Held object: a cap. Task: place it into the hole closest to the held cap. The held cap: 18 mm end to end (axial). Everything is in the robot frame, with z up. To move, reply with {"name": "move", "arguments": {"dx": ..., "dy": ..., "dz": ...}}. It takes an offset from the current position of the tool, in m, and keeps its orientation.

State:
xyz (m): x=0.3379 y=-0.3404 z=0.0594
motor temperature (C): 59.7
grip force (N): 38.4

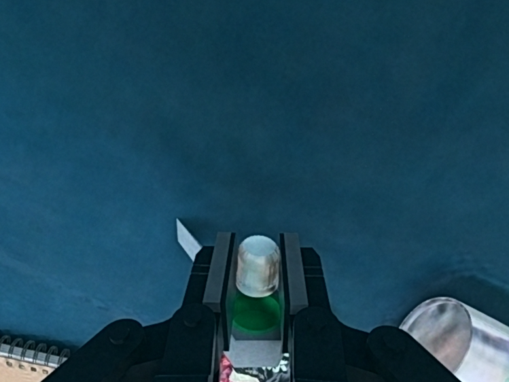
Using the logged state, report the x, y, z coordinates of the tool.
x=0.3379 y=-0.3404 z=0.0594
